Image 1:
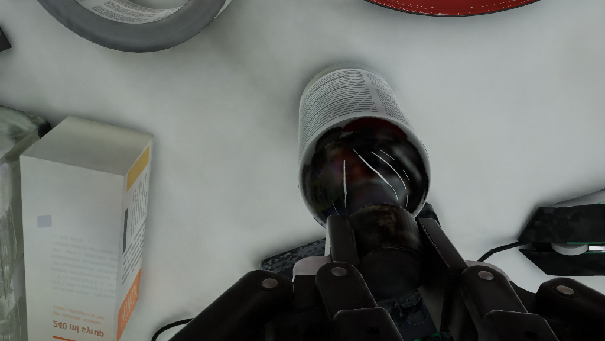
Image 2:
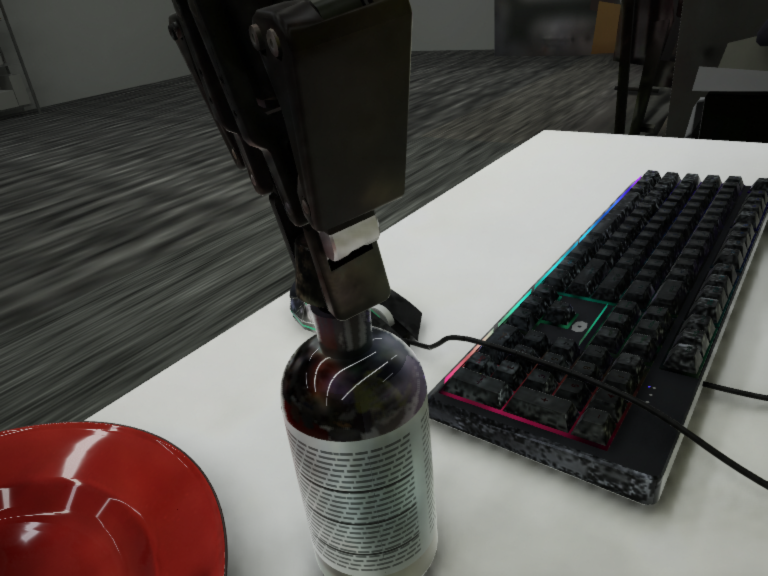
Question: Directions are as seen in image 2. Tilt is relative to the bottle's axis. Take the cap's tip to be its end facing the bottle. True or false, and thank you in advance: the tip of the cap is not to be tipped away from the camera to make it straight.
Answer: False

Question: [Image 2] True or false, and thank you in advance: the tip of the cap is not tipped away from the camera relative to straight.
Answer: True

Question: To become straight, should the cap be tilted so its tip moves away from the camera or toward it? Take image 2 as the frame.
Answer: It should be tilted so its tip moves away from the camera.

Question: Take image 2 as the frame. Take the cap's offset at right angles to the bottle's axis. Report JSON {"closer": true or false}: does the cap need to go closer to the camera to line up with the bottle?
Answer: {"closer": false}

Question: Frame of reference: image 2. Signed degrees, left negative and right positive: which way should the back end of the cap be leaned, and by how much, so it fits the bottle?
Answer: -8°

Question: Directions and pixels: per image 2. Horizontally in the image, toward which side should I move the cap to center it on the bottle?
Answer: The right.

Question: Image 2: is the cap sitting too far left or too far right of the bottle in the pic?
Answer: too far left
